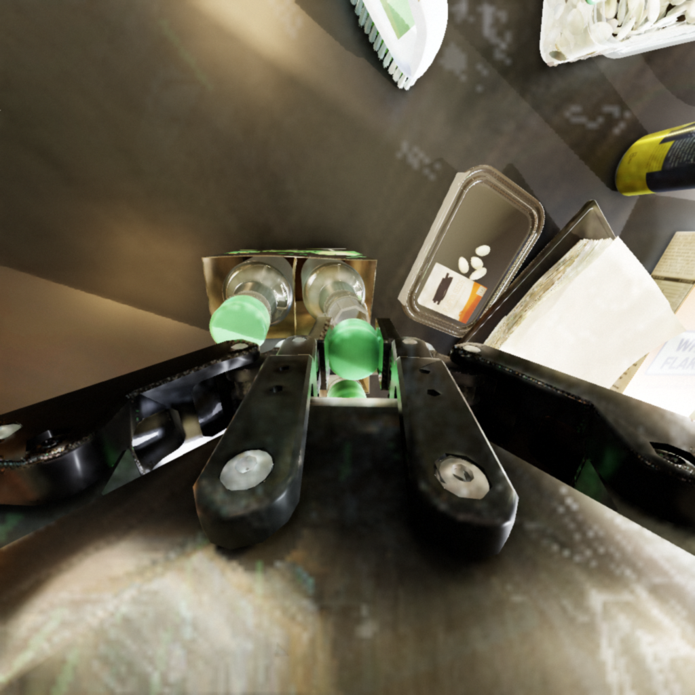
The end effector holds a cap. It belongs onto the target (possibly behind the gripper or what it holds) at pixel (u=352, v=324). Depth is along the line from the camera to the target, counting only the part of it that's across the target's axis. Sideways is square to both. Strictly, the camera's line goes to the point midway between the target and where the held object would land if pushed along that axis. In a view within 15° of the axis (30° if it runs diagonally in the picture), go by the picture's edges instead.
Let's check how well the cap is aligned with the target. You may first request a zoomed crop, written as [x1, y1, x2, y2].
[310, 280, 430, 400]
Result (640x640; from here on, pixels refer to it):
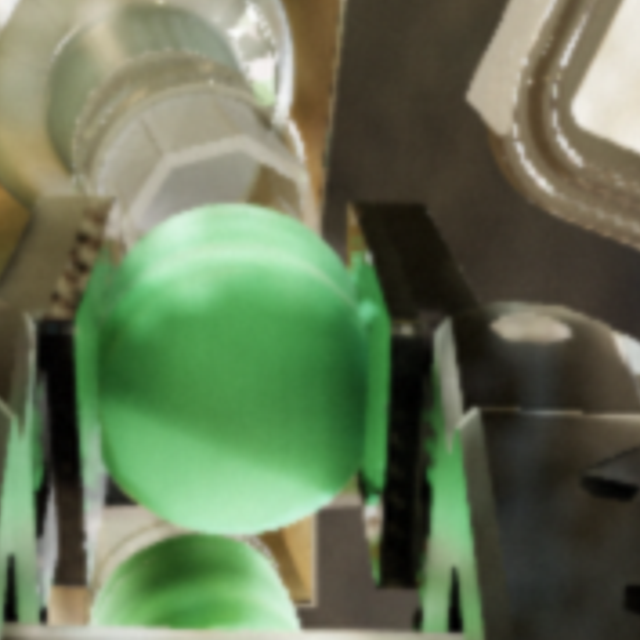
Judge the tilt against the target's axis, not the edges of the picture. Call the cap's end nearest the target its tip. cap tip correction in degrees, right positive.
-8.1
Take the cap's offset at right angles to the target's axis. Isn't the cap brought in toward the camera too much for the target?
No
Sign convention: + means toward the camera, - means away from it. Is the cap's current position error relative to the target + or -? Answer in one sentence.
The error is -.
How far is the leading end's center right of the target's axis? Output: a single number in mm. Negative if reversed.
-4
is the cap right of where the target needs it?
no
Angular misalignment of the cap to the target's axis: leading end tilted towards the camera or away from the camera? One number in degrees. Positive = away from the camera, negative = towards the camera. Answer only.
+9.0
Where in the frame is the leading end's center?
(230, 330)
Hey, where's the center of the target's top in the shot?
(223, 236)
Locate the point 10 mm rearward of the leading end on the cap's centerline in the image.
(231, 368)
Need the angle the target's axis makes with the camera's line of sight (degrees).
23.0
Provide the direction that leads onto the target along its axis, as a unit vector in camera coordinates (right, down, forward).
[-0.18, -0.42, 0.89]
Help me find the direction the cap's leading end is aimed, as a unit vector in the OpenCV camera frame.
[0.01, -0.36, 0.93]
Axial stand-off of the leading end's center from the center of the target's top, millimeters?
5 mm
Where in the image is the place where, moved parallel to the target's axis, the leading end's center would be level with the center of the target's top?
(219, 309)
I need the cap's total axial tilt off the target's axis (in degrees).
12.1
